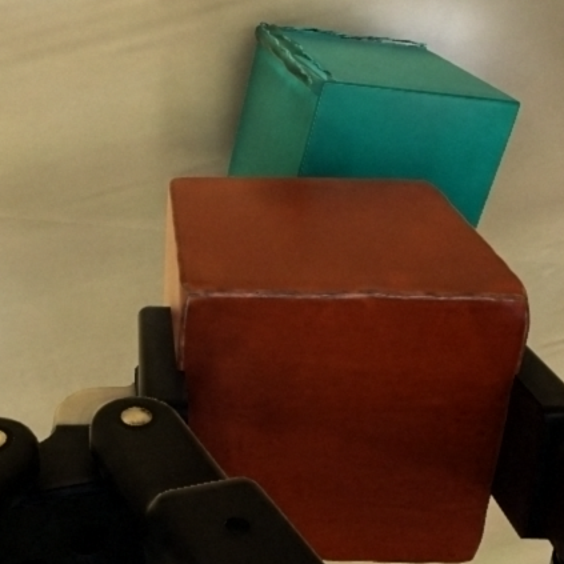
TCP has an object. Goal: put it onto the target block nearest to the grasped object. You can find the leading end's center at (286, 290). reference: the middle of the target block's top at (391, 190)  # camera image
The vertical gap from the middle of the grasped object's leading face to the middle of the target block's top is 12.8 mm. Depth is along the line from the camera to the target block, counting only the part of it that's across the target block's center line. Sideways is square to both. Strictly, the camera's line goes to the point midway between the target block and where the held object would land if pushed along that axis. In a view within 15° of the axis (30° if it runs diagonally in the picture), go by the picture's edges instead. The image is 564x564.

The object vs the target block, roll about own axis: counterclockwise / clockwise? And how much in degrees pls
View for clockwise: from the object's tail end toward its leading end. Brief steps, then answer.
Across its leading end, its midline runs from (163, 288) to (411, 292)
Matched to the target block, that would run from (165, 272) to (407, 308)
So it's rolled about 8° counterclockwise
Answer: Counterclockwise, 8 degrees
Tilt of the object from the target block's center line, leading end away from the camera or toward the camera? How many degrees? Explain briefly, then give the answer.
Leading end at (286, 290)
50 mm back along its center line: (341, 439)
If it were straight, that would be at (389, 448)
The difference has a component of 33.6 px toward the camera
At about 4.96 px/mm, that's 33.6 / 4.96 = 6.8 mm
Its tail end leans asin(6.8 / 50) = 8° that way, so its leading end points away from the camera
Answer: Away, 8 degrees
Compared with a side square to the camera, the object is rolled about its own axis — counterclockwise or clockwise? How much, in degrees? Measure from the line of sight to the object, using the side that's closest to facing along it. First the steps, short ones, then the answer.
Across its leading end, its midline runs from (163, 288) to (411, 292)
Square to the camera, that would run from (170, 329) to (408, 249)
So it's rolled about 22° clockwise
Answer: Clockwise, 22 degrees
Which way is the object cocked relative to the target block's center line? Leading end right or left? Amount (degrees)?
Right, 5 degrees
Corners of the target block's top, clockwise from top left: (317, 77), (524, 101), (457, 289), (266, 275)
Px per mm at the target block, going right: 4.9
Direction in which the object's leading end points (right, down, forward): [0.04, -0.39, 0.92]
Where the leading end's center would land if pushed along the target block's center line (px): (267, 261)
